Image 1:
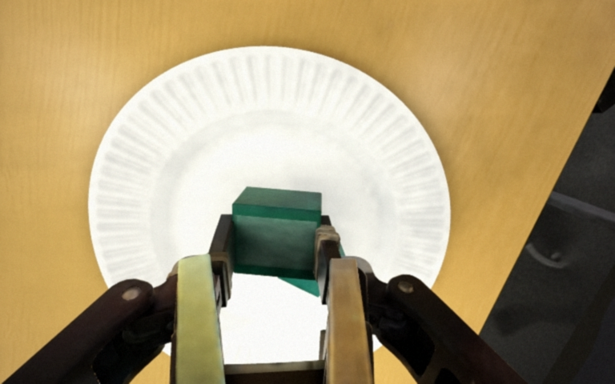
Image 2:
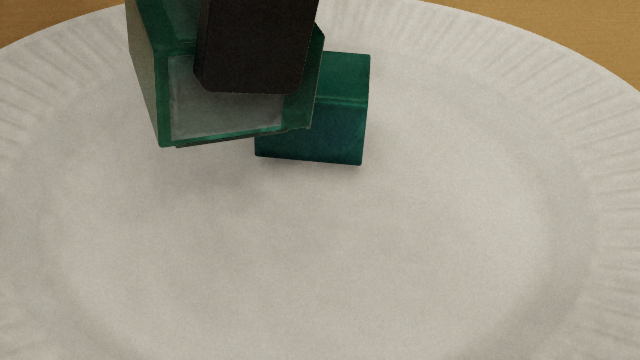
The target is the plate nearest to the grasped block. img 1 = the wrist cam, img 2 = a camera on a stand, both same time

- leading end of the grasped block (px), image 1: [282, 220]
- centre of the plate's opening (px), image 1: [270, 237]
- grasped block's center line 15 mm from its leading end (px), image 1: [278, 232]
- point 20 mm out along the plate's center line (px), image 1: [268, 251]
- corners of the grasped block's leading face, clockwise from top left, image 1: [246, 185], [322, 191], [316, 252], [246, 246]
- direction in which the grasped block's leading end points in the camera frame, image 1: [0.05, -0.32, 0.94]
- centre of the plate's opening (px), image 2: [303, 164]
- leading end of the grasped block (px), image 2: [216, 91]
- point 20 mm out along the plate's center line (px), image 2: [305, 104]
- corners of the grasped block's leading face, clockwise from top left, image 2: [129, 55], [260, 43], [311, 131], [160, 153]
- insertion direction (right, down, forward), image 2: [-0.04, 0.78, 0.62]
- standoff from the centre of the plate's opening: 23.9 mm
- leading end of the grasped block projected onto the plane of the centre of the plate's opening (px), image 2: [221, 165]
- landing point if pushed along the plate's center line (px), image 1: [283, 206]
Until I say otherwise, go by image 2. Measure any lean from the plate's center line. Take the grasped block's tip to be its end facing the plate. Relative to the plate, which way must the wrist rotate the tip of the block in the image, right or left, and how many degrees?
Right, 5.0 degrees
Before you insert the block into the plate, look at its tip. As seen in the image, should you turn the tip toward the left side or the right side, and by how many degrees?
The right side, 5.0 degrees
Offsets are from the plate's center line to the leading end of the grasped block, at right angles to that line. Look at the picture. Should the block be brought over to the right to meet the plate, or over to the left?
right
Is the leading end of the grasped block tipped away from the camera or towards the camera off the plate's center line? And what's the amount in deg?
5.2° away
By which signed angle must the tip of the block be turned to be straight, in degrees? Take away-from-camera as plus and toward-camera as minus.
-5.2°
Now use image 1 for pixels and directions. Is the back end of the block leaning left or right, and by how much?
Left, 6.3°
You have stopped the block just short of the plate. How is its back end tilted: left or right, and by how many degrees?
Left, 6.3°
